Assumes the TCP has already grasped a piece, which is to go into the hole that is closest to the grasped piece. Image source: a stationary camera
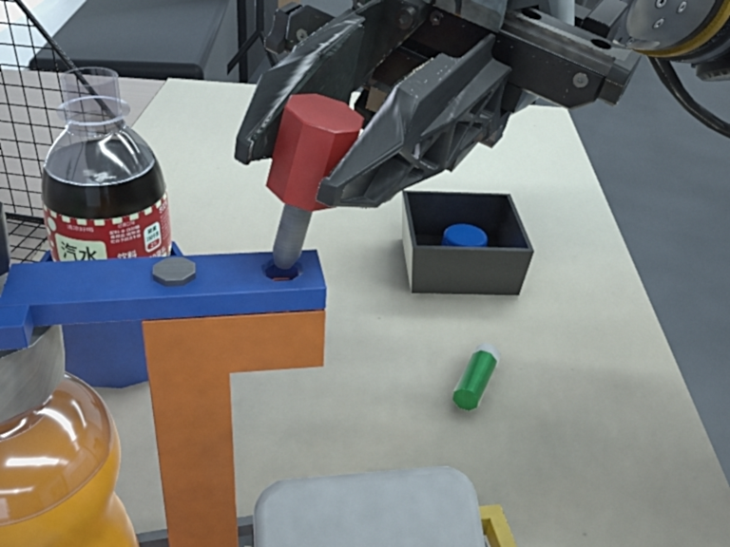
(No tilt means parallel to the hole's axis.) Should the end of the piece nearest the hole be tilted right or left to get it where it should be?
right
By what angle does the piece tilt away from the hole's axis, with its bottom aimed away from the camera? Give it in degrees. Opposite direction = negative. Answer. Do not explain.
2
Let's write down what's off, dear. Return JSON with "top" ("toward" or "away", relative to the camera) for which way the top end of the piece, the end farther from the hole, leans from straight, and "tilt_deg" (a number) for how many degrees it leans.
{"top": "toward", "tilt_deg": 2}
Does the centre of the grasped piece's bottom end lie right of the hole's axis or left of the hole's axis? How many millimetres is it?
Right, 0.1 mm
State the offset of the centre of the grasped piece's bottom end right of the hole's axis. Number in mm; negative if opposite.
0.1
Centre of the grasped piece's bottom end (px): (282, 264)
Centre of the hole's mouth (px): (282, 269)
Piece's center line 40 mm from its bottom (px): (323, 120)
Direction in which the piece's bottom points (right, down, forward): [-0.28, 0.79, 0.54]
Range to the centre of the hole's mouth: 19.8 cm
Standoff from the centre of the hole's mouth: 1.4 mm
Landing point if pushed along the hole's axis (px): (282, 269)
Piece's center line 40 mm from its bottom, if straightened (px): (282, 112)
